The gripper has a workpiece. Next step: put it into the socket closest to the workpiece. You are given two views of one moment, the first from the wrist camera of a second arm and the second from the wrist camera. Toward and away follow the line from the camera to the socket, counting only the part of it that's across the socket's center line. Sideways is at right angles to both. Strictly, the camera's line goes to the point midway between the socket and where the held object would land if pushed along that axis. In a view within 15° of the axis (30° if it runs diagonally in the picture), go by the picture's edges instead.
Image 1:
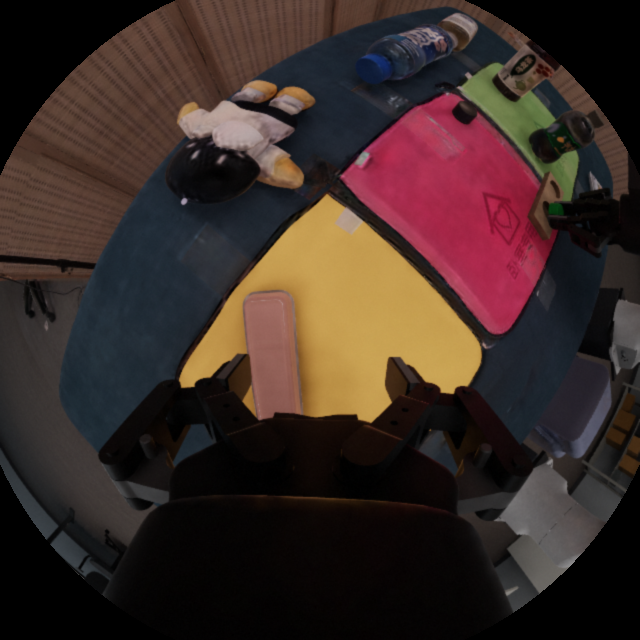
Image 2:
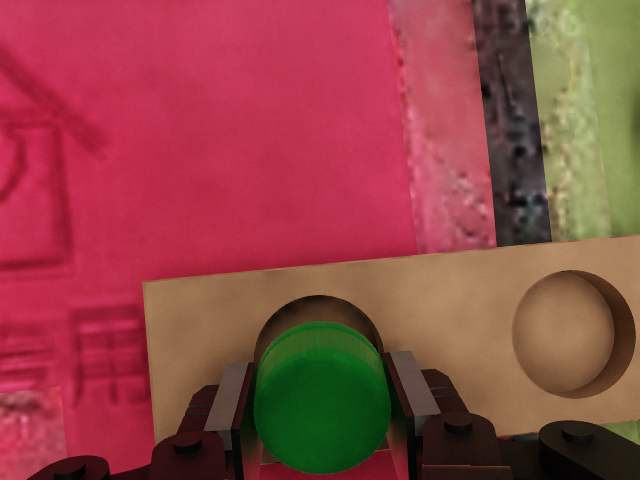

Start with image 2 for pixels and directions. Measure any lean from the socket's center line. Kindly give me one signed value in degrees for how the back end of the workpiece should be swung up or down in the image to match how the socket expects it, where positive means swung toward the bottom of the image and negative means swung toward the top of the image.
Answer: -18°
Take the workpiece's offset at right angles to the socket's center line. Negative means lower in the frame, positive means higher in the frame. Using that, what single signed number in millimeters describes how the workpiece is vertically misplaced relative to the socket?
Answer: -3.8 mm
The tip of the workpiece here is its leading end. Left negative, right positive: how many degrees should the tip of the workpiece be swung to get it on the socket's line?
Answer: -2°
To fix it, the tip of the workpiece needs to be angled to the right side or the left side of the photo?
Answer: It needs to be angled to the left side.
